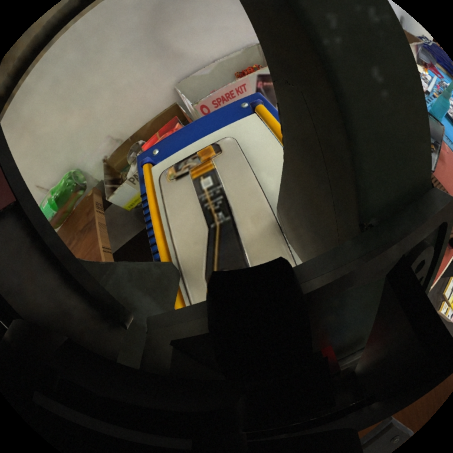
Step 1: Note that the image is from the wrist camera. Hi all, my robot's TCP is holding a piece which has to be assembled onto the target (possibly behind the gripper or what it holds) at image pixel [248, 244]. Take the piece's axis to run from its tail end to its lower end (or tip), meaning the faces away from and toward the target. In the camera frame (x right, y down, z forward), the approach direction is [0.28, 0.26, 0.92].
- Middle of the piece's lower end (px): (224, 243)
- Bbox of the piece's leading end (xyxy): [157, 134, 325, 372]
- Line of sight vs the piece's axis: 20°
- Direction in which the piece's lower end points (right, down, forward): [0.29, 0.26, 0.92]
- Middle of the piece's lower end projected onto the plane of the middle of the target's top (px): (225, 244)
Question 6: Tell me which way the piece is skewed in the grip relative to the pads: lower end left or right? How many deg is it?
Can't tell exactly from this view: somewhere between 12° left and 22° right. A closer look or another angle would help.
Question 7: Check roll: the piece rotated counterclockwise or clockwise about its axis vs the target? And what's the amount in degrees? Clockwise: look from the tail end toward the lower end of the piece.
Clockwise, 1°
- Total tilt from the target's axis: 1°
